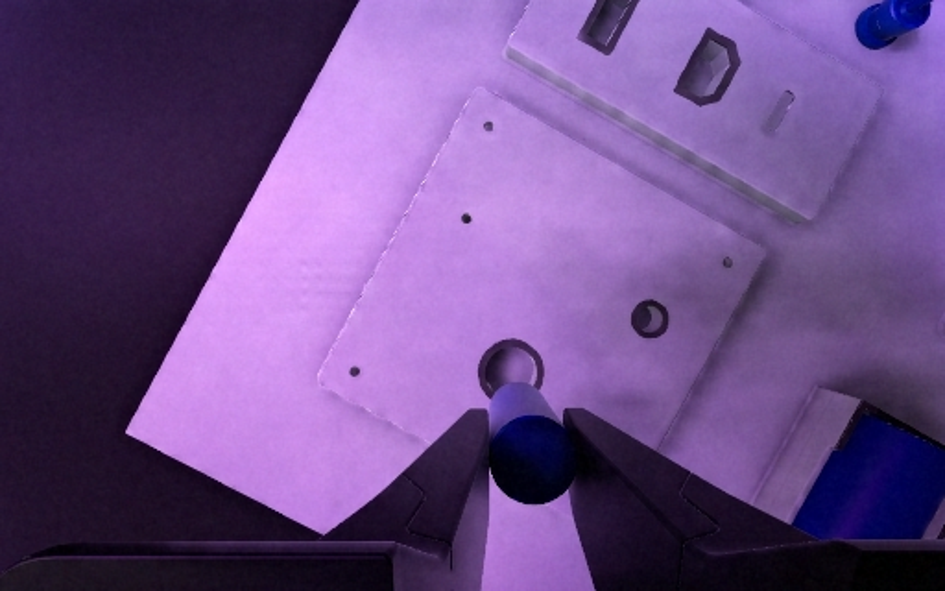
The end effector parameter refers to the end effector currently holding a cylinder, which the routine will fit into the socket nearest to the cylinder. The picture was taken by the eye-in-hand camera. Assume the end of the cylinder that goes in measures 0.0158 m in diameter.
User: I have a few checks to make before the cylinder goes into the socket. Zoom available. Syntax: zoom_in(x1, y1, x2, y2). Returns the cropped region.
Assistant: zoom_in(360, 300, 630, 570)
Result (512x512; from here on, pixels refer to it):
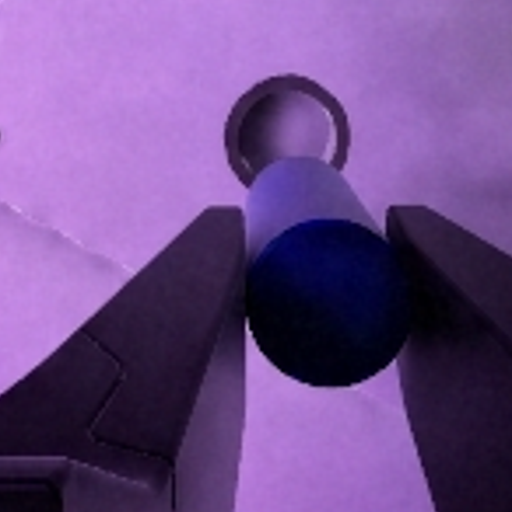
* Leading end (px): [300, 210]
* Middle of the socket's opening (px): [287, 139]
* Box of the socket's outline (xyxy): [237, 90, 336, 188]
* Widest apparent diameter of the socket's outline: 99 px
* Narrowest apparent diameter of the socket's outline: 97 px
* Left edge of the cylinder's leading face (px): [245, 209]
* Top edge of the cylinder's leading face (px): [300, 155]
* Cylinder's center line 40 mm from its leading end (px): [320, 277]
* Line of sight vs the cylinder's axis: 10°
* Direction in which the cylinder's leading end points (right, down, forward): [0.04, 0.05, 1.00]
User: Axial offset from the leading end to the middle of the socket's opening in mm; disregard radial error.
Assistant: Can't tell exactly when looking along the axis: probably 21 to 39 mm. A side view would settle it.
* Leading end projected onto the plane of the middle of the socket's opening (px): [279, 167]
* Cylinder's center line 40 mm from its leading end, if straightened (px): [349, 310]
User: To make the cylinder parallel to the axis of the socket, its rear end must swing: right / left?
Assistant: Right
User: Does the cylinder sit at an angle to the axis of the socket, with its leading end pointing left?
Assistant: No
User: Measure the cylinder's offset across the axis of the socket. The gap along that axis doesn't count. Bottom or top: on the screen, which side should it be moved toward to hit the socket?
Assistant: top
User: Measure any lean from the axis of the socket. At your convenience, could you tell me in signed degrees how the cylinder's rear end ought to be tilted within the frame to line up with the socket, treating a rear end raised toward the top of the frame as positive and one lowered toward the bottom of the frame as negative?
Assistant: -5°
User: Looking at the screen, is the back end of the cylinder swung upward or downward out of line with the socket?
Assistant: upward
